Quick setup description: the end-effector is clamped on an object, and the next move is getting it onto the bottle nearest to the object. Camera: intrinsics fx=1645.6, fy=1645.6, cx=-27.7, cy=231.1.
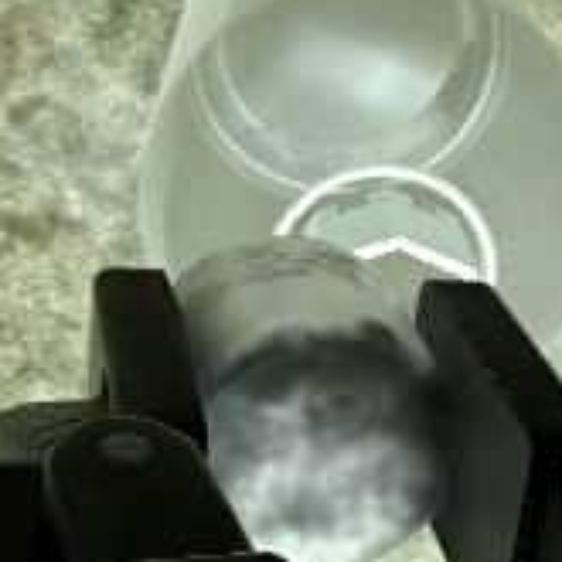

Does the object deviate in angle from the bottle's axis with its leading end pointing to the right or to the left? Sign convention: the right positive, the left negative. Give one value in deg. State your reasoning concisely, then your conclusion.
Leading end at (276, 360)
20 mm back along its center line: (309, 450)
If it were straight, that would be at (274, 439)
The difference has a component of 33.9 px to the right
At about 10.7 px/mm, that's 33.9 / 10.7 = 3.2 mm
Its rear end leans asin(3.2 / 20) = 9° that way, so its leading end points to the left
Final answer: -9

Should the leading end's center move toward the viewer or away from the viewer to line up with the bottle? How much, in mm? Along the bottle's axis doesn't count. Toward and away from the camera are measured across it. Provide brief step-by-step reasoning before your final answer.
Leading end at (276, 360), bottle at (390, 336)
Gap along the axis ≈ 10.1 mm
Pushed straight on, it lands at (276, 326)
Its miss has a component of 16.4 px toward the viewer
Scale that way ≈ 8.39 px/mm
Offset = 16.4 / 8.39 = 2.0 mm
Final answer: away, 2.0 mm

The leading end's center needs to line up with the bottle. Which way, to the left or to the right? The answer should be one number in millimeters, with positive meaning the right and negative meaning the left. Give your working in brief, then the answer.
Leading end at (276, 360), bottle at (390, 336)
Gap along the axis ≈ 10.1 mm
Pushed straight on, it lands at (276, 326)
Its miss has a component of 113.0 px to the left
Scale that way ≈ 9.17 px/mm
Offset = 113.0 / 9.17 = 12.3 mm
Final answer: 12.3

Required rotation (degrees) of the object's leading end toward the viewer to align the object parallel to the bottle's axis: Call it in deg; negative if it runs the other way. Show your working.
Leading end at (276, 360)
20 mm back along its center line: (309, 450)
If it were straight, that would be at (274, 439)
The difference has a component of 13.8 px away from the viewer
At about 9.65 px/mm, that's 13.8 / 9.65 = 1.4 mm
Its rear end leans asin(1.4 / 20) = 4° that way, so its leading end points toward the viewer
Final answer: -4

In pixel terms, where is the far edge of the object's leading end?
(284, 477)

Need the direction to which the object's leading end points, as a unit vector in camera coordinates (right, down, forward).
[0.01, -0.35, 0.94]
